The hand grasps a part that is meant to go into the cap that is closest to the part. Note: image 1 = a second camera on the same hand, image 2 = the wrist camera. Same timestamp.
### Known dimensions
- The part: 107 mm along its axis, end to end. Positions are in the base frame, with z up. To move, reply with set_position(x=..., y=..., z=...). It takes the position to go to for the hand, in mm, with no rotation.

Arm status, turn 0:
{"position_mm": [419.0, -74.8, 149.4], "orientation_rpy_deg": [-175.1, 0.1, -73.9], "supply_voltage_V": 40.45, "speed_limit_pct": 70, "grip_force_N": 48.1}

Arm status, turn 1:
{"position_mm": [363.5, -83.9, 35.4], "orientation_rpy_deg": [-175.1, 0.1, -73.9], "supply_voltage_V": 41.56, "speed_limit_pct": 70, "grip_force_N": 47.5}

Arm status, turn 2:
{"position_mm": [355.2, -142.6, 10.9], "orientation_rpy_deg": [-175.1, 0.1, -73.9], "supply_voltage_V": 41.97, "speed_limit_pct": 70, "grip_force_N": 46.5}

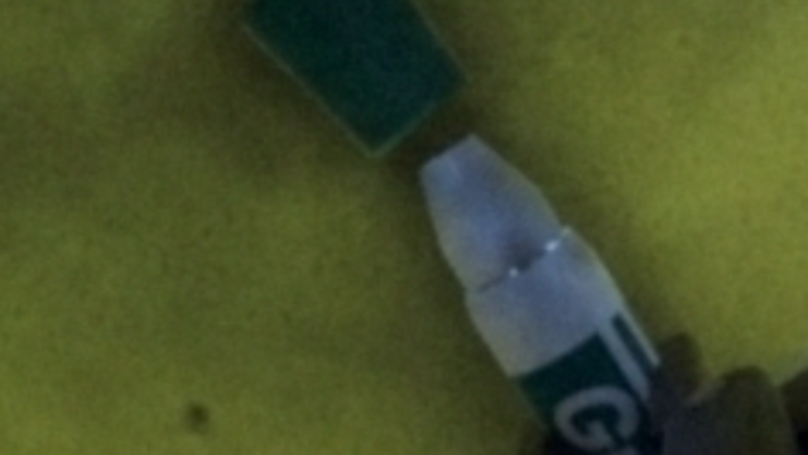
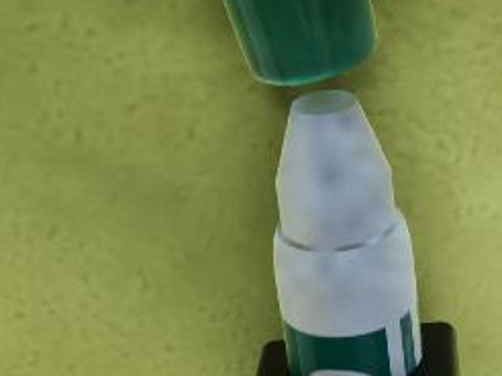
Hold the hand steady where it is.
set_position(x=355.2, y=-142.6, z=10.9)

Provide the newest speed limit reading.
70%
